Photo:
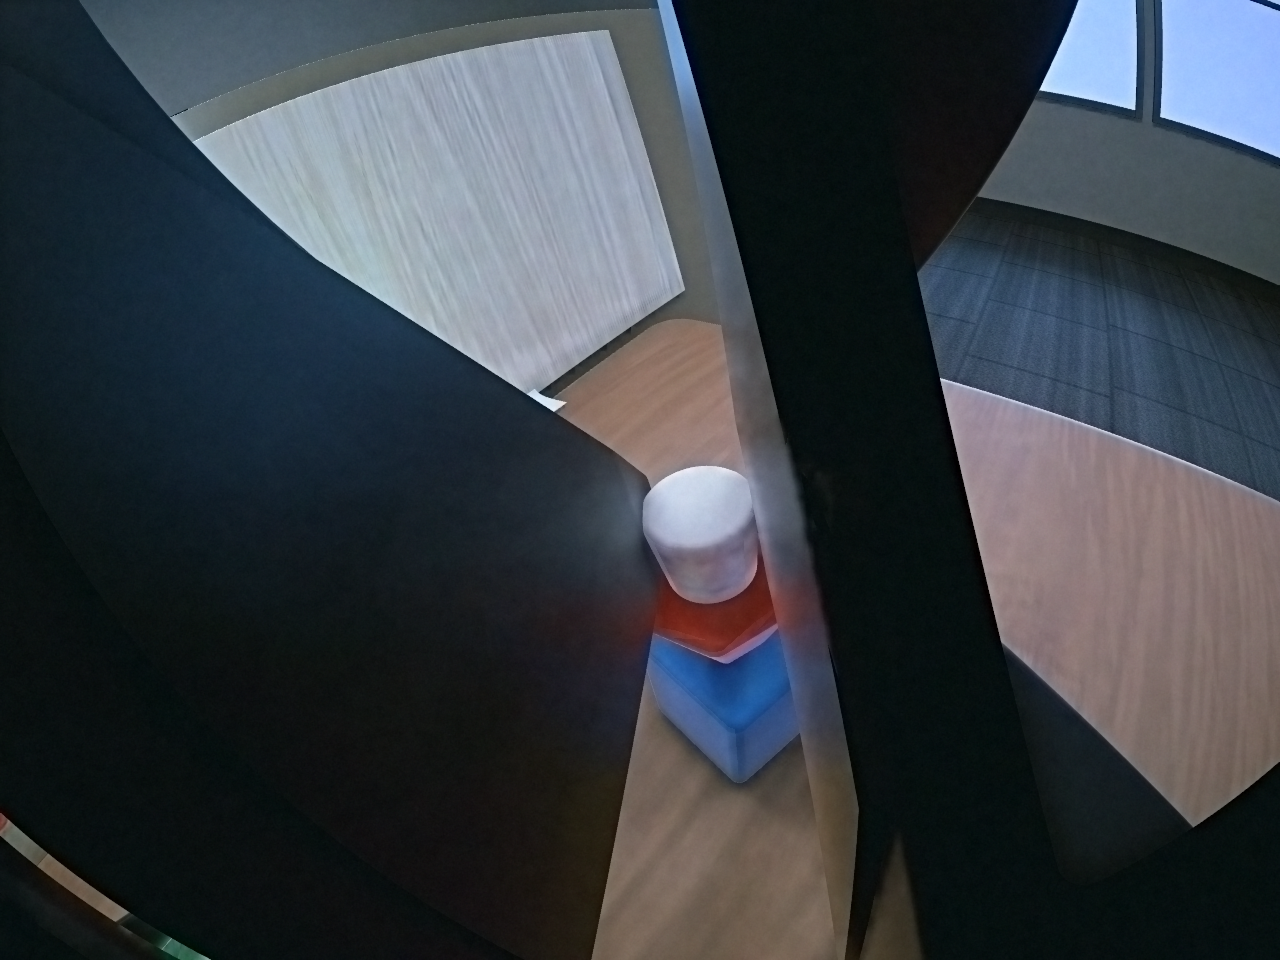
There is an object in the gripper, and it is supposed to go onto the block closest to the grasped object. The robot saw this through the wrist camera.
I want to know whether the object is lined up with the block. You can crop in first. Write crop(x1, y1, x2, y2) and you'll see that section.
crop(500, 420, 890, 810)
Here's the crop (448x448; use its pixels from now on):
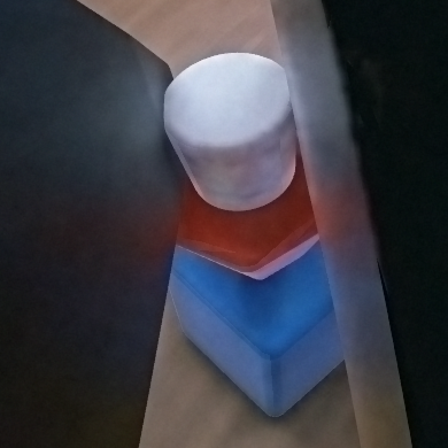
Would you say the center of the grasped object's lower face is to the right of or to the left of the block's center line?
Left
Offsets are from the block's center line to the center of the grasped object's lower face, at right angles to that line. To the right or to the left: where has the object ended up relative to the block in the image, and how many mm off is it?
To the left, 3 mm
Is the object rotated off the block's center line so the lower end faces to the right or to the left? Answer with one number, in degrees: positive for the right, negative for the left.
4
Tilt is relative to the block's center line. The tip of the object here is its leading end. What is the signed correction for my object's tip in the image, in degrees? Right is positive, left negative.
-4°
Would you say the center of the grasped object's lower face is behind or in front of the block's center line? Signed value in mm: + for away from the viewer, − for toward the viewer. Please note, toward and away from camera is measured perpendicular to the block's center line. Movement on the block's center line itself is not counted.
-1
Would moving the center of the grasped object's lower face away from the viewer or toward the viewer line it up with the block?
Away
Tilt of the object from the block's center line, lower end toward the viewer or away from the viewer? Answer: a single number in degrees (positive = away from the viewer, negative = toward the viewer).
0
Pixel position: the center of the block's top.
(278, 244)
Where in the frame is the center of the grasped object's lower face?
(260, 238)
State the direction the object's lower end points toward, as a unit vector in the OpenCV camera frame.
[0.24, 0.73, 0.63]
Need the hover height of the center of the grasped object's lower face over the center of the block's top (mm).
4
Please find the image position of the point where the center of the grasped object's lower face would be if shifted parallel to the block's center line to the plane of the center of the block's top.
(261, 253)
